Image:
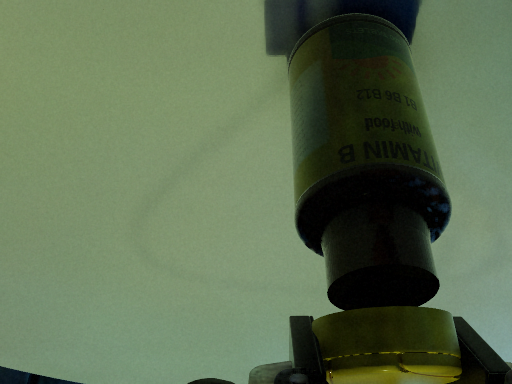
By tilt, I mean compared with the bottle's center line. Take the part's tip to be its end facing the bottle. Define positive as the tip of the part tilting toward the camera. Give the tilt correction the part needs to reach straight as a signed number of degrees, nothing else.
-13

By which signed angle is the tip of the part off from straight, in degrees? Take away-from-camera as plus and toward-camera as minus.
-13°

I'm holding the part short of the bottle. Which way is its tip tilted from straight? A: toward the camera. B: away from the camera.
A

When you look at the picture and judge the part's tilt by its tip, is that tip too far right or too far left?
The tip is too far right.

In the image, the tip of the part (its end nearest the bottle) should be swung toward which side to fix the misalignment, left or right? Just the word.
left

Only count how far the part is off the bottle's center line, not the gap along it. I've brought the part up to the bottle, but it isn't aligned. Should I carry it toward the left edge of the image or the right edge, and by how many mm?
The right edge, 2 mm

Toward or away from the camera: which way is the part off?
Away from the camera
